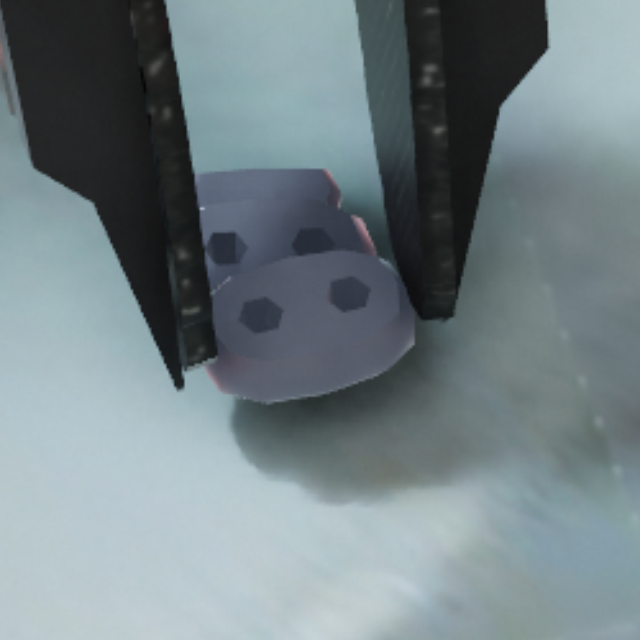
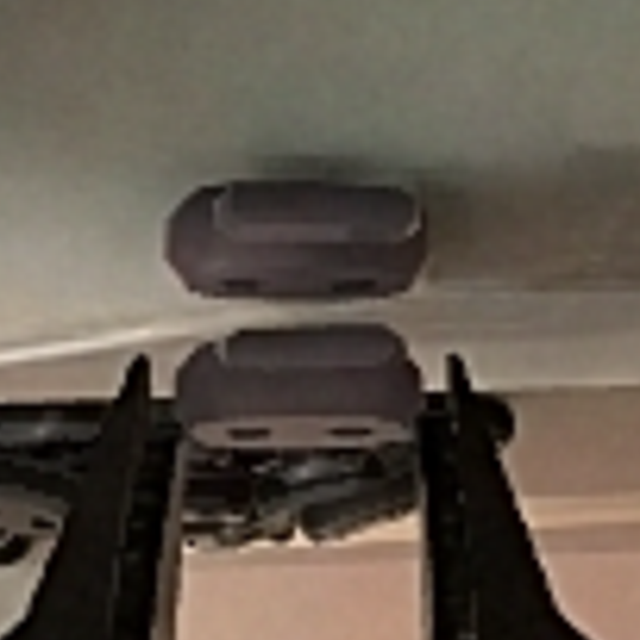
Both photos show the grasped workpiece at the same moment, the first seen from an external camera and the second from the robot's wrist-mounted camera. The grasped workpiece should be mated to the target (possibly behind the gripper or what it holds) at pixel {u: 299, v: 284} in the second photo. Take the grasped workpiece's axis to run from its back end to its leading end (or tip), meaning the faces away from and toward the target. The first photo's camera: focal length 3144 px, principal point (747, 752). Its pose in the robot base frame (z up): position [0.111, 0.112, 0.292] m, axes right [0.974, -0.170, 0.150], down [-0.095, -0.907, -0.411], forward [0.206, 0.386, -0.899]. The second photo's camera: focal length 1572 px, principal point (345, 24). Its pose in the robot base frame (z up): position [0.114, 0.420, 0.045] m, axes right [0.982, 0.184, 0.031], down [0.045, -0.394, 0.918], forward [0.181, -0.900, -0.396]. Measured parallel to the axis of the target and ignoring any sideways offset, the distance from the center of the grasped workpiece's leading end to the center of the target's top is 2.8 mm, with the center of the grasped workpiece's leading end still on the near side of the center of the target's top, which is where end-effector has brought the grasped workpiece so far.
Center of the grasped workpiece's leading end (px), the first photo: (306, 347)
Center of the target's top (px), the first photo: (269, 245)
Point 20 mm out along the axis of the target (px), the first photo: (271, 132)
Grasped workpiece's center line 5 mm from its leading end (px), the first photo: (305, 317)
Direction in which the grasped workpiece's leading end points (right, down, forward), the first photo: [-0.11, 0.47, 0.87]
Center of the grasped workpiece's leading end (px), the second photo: (298, 353)
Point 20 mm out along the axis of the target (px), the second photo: (304, 536)
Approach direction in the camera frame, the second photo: [-0.03, -0.92, 0.40]
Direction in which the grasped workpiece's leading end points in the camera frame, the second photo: [-0.01, -0.88, 0.47]
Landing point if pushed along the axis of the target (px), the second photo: (297, 322)
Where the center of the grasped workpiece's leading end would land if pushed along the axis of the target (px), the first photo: (305, 361)
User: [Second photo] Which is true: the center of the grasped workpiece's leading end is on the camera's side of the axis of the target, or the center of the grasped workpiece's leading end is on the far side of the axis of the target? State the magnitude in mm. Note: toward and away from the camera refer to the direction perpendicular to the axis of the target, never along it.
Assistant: 14 mm to the far side
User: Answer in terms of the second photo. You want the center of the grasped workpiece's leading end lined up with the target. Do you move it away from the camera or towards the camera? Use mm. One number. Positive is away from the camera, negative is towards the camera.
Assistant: -14
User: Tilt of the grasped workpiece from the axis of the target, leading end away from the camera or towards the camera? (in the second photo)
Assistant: Away
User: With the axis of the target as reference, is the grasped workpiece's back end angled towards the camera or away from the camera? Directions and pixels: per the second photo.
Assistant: Towards
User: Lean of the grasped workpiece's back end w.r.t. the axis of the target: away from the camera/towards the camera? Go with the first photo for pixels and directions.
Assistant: Away
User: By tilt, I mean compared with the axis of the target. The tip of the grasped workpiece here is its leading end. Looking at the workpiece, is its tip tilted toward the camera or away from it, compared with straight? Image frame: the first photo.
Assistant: toward
